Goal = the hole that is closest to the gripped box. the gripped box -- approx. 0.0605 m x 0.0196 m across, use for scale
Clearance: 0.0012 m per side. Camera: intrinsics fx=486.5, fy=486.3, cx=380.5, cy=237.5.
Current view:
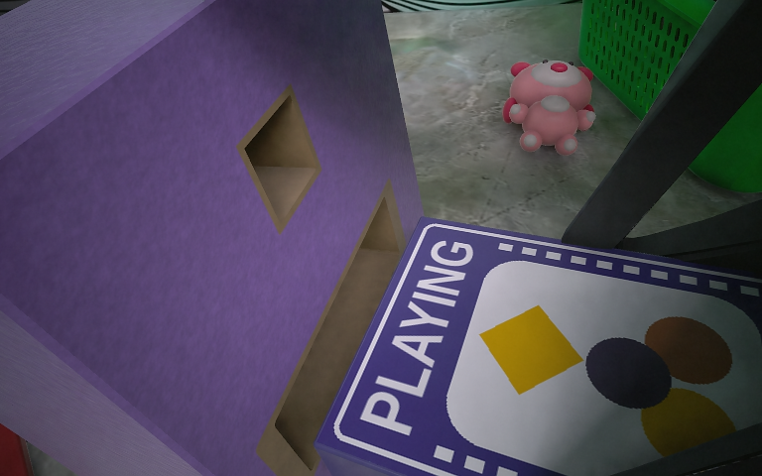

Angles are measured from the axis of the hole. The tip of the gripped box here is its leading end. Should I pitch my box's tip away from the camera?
Yes.
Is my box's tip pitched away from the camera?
No.
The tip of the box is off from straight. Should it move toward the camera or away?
away
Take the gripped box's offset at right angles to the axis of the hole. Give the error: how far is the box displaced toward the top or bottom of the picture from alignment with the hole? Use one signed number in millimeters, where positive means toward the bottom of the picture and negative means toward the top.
+2.4 mm
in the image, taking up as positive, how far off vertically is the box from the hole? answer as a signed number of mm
-2.4 mm
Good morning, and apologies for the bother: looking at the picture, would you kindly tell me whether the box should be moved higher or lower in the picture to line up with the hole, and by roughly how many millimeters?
Higher, by 2.4 mm
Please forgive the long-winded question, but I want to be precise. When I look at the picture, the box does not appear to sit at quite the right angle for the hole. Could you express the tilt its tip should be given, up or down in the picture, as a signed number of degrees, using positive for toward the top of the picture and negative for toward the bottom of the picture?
-5°
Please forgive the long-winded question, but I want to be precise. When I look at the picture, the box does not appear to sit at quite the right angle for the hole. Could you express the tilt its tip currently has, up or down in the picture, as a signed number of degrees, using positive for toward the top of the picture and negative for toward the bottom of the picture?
+5°
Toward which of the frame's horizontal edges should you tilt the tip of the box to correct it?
Toward the bottom edge
